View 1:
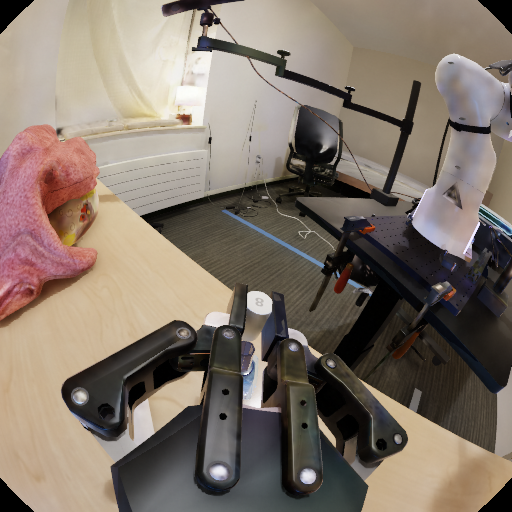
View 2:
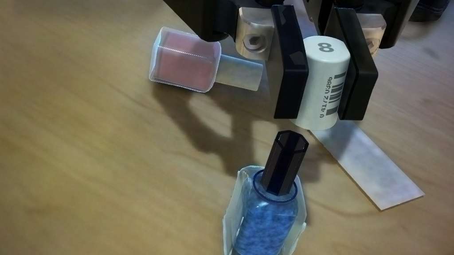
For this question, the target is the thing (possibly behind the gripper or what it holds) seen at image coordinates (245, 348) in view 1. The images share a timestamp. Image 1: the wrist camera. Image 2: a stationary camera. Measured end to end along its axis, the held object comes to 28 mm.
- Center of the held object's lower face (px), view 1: (246, 329)
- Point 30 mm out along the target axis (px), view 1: (251, 320)
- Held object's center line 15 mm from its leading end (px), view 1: (252, 315)
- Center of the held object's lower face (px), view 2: (311, 115)
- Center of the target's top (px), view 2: (292, 141)
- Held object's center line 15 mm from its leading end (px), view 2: (318, 80)
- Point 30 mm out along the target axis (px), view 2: (317, 77)
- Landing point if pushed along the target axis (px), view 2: (298, 148)
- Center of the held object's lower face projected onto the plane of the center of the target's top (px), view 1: (243, 343)
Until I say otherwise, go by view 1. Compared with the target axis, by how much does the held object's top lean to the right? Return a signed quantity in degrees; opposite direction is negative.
8.5
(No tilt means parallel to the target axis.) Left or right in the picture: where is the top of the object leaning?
Right
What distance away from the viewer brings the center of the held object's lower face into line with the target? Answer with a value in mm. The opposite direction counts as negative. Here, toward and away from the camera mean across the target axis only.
-3.6
